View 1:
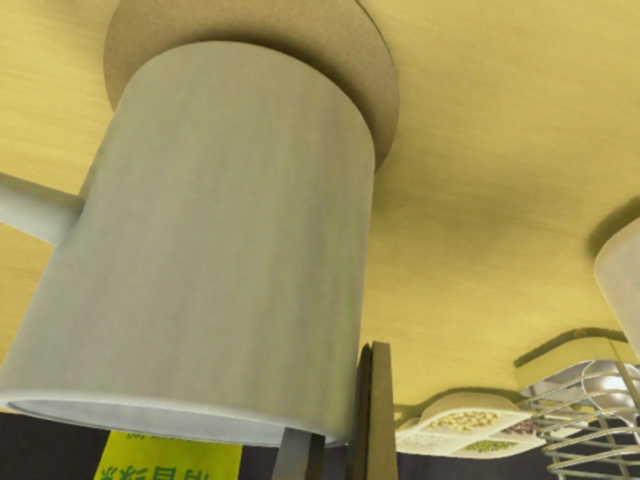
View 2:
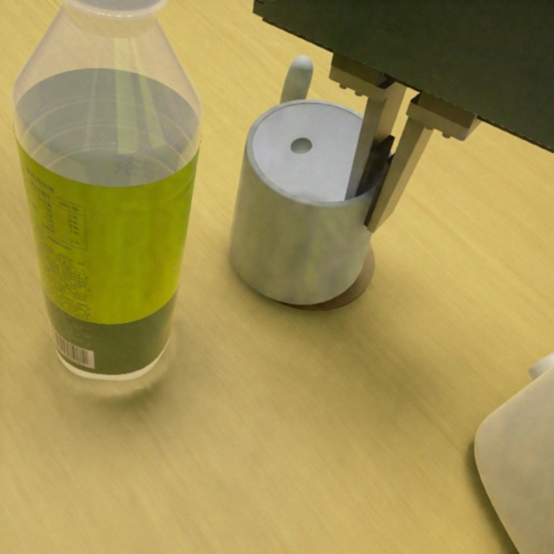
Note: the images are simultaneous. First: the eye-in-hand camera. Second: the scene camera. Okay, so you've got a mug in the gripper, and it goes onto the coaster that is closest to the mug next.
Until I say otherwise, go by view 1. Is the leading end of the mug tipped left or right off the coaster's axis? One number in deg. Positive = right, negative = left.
0
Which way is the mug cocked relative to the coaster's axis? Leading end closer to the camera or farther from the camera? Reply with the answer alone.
Closer
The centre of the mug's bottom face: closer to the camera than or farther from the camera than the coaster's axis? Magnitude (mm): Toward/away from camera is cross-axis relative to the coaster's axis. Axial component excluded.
Farther, 10.5 mm
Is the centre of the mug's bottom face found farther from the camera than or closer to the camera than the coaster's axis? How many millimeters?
Farther, 10.5 mm
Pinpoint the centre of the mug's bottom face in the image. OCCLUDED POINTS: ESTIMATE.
(252, 158)
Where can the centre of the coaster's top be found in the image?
(255, 122)
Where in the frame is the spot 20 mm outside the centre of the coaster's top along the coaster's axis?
(247, 157)
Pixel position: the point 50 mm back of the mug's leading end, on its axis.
(222, 281)
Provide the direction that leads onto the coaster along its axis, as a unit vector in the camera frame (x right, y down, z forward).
[0.03, -0.76, 0.65]
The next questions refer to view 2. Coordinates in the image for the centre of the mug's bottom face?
(296, 246)
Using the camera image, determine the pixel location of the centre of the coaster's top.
(304, 246)
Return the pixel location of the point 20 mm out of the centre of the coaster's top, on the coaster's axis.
(312, 226)
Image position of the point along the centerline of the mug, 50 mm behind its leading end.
(308, 197)
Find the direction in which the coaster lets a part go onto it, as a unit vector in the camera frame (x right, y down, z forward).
[-0.22, 0.59, 0.78]
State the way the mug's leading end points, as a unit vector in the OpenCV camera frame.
[-0.11, 0.53, 0.84]
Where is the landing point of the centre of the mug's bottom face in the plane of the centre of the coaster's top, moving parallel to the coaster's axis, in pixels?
(294, 253)
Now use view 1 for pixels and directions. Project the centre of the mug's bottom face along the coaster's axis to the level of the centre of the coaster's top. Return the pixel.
(254, 147)
